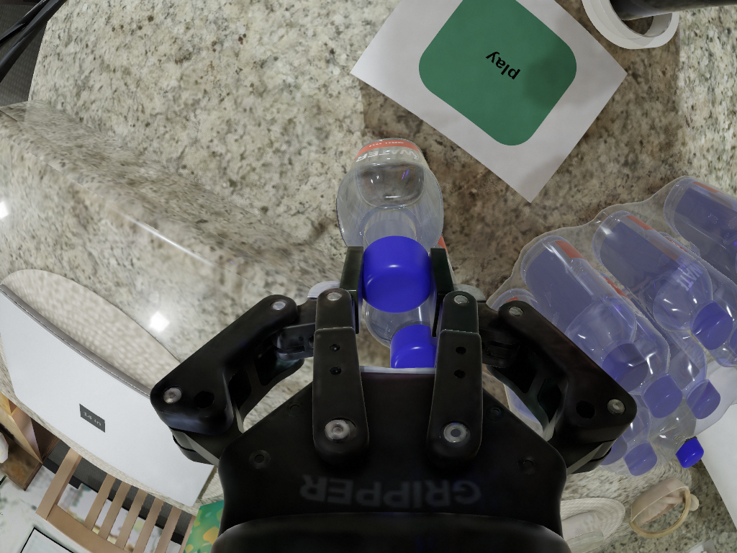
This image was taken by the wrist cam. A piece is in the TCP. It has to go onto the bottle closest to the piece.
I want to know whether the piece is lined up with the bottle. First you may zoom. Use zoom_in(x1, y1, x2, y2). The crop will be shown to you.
zoom_in(340, 190, 470, 320)
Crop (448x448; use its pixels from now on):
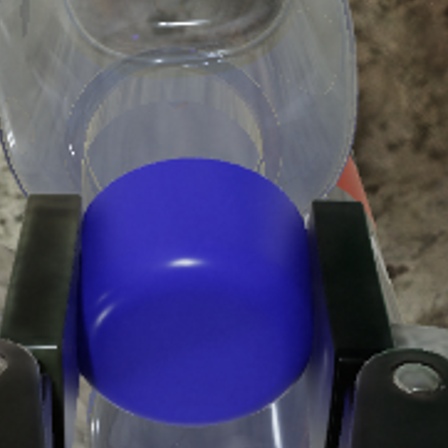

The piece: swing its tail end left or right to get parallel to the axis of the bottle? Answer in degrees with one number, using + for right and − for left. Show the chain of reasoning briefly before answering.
Leading end at (192, 249)
20 mm back along its center line: (191, 359)
If it were straight, that would be at (193, 323)
The difference has a component of 1.0 px left
At about 8.34 px/mm, that's 1.0 / 8.34 = 0.1 mm
Its tail end leans asin(0.1 / 20) = 0° that way
Answer: 0

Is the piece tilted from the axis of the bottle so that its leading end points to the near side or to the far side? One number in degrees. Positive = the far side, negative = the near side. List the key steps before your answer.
If it were straight, the piece would be seen about 26° from end-on
It's seen about 41° from end-on
Its tail end leans 41 - 26 = 15° to the far side, so its leading end points to the near side
Answer: -15

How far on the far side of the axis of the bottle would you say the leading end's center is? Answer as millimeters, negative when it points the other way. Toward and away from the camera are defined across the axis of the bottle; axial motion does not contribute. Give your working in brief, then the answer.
Leading end at (192, 249), bottle at (172, 189)
Gap along the axis ≈ 6.5 mm
Pushed straight on, it lands at (191, 229)
Its miss has a component of 39.6 px to the far side
Scale that way ≈ 6.76 px/mm
Offset = 39.6 / 6.76 = 5.9 mm
Answer: 5.9
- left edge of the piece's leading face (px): (75, 249)
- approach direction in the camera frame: [0.06, -0.47, 0.88]
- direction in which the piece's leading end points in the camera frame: [0.05, -0.69, 0.73]
